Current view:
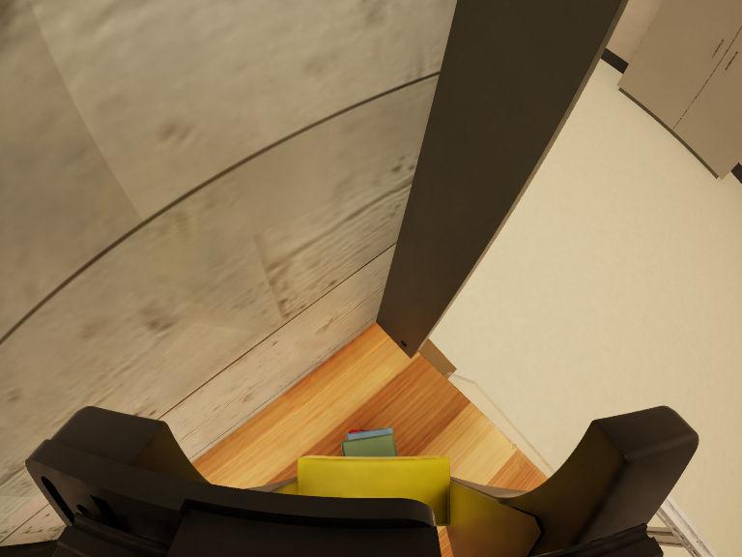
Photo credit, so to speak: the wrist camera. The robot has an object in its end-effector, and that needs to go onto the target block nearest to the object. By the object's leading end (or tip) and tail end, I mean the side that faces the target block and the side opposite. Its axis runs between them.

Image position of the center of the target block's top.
[371, 462]

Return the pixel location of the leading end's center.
[373, 486]

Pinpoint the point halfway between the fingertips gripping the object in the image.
[371, 485]

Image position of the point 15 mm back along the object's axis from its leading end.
[373, 490]

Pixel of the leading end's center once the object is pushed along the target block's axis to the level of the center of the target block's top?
[368, 482]

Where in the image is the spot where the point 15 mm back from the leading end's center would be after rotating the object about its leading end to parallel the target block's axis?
[376, 489]

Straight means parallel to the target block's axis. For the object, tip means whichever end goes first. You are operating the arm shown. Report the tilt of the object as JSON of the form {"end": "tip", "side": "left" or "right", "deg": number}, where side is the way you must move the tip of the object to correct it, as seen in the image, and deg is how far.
{"end": "tip", "side": "left", "deg": 4.4}

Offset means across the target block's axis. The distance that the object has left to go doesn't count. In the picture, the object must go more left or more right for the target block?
More right

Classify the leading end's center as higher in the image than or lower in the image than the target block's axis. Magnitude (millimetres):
10.9 mm lower

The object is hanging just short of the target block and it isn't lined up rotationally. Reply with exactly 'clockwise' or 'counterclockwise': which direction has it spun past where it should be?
clockwise

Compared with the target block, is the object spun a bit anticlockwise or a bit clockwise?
clockwise

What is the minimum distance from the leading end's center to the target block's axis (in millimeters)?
11.1
